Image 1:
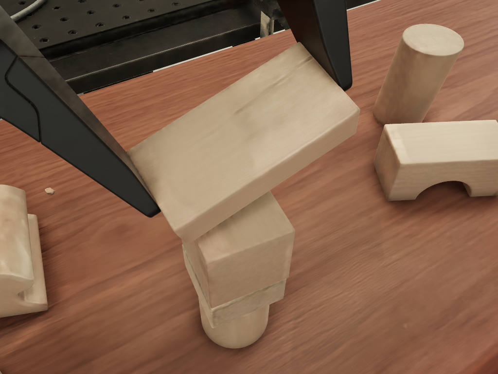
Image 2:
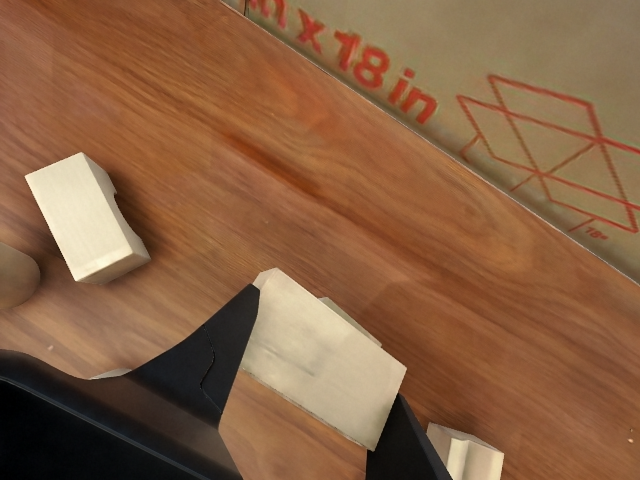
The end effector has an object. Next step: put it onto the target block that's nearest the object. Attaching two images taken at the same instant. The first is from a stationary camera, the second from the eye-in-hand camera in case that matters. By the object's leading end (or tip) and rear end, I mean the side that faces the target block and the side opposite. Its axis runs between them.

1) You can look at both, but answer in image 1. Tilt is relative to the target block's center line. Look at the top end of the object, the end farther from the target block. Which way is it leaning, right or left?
Left

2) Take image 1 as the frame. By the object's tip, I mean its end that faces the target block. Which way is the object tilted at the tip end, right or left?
Right

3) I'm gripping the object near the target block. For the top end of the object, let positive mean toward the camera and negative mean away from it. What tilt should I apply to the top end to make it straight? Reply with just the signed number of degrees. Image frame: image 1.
-21

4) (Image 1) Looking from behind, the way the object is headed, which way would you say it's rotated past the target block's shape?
Counterclockwise.

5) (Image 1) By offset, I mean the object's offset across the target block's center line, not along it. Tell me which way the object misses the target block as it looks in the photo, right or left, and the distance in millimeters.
Right, 4 millimeters

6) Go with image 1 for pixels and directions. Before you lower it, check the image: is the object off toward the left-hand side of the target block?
No

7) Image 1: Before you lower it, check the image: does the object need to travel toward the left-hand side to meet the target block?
Yes

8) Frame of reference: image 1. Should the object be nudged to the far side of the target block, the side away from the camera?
No

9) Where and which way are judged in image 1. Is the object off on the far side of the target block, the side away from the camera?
Yes
